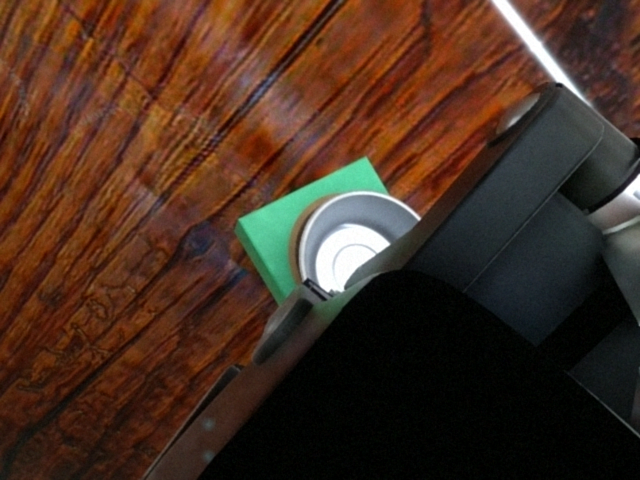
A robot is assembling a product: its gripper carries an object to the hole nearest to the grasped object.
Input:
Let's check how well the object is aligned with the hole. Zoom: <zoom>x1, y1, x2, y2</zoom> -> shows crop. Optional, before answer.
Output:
<zoom>160, 150, 470, 460</zoom>
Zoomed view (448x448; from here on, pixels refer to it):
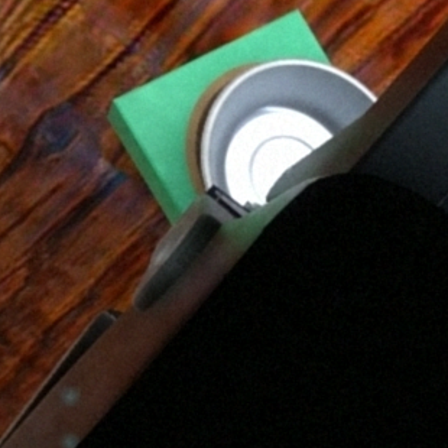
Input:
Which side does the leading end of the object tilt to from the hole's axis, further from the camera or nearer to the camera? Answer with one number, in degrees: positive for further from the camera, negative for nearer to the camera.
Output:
1
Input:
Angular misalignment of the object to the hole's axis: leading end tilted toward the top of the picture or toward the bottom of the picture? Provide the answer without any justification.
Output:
Down
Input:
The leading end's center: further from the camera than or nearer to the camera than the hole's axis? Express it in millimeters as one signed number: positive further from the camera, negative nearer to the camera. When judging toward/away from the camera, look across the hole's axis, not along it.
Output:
-3.5
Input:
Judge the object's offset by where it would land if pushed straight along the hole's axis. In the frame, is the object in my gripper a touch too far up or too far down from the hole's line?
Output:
down
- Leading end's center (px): (287, 175)
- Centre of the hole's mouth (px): (276, 151)
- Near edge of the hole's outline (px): (199, 173)
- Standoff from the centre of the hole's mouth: 9.1 mm
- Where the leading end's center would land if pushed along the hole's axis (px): (277, 178)
